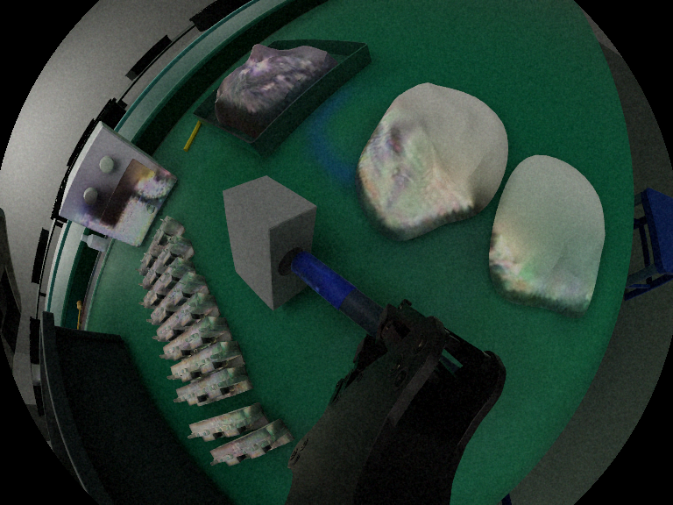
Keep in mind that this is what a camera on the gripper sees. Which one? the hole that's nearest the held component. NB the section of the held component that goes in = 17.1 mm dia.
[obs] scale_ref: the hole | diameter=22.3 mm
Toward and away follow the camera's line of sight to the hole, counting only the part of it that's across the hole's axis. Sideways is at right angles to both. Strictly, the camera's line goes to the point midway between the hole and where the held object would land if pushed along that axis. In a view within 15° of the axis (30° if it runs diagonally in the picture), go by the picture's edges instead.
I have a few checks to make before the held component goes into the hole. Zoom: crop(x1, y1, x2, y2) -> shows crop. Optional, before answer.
crop(260, 230, 370, 340)
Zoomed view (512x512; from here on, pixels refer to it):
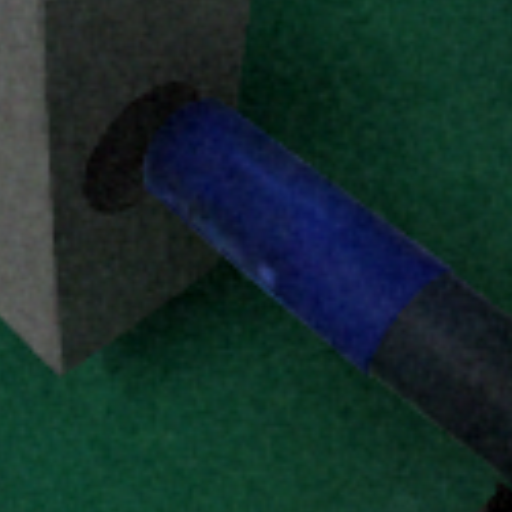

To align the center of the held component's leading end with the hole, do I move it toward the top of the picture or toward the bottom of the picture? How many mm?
4.0 mm down

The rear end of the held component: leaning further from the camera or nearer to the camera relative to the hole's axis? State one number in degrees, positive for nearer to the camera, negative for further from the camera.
0
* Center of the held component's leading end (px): [181, 142]
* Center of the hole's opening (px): [144, 149]
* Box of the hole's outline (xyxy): [83, 82, 202, 213]
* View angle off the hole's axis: 60°
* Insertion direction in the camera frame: [-0.75, -0.54, 0.39]
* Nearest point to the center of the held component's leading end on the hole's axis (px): [158, 160]
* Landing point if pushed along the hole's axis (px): [167, 131]
